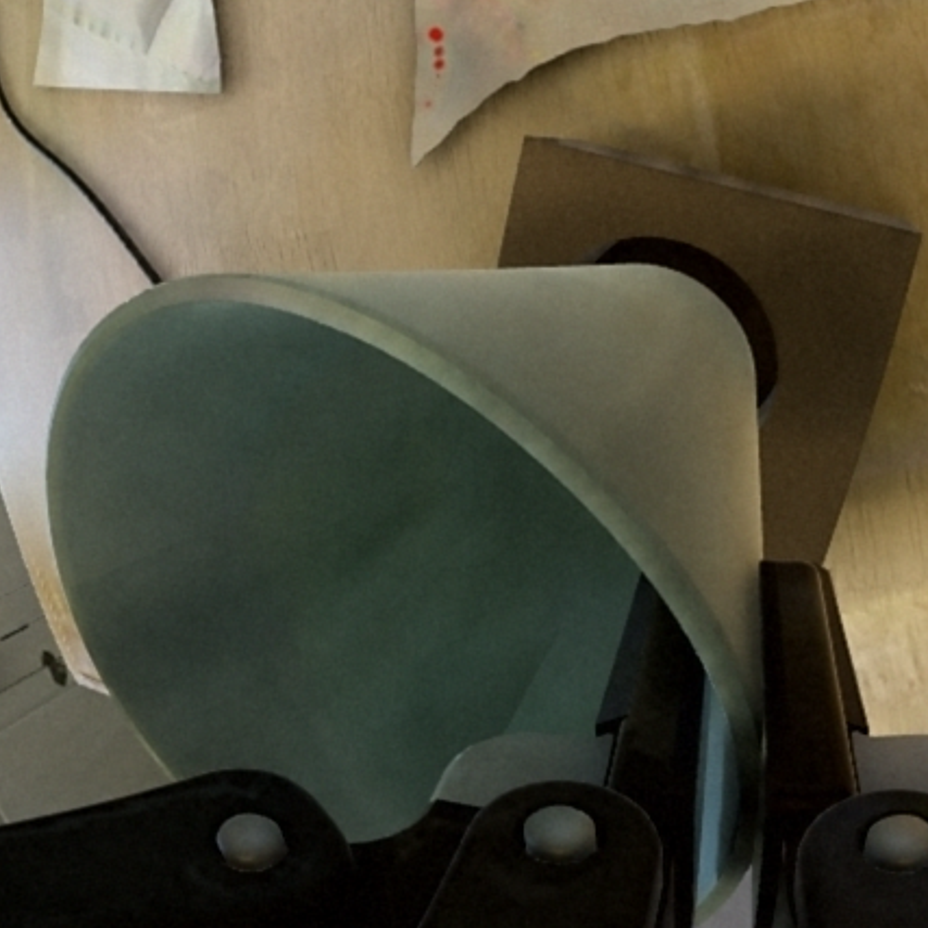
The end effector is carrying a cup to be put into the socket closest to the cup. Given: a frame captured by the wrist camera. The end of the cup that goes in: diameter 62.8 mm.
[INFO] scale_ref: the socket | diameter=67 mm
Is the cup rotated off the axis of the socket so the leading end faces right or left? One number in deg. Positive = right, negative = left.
0

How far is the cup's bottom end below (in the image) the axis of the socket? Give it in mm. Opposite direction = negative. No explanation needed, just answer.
-2.0
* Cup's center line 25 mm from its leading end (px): (611, 408)
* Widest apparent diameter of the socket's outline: 253 px
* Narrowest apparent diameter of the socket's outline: 235 px
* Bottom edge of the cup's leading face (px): (643, 479)

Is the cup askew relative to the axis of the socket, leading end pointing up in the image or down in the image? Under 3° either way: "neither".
neither

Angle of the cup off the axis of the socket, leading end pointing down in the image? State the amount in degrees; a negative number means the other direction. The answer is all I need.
-1
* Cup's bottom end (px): (641, 375)
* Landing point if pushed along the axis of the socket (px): (660, 356)
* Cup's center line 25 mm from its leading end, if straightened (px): (612, 406)
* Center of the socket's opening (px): (649, 363)
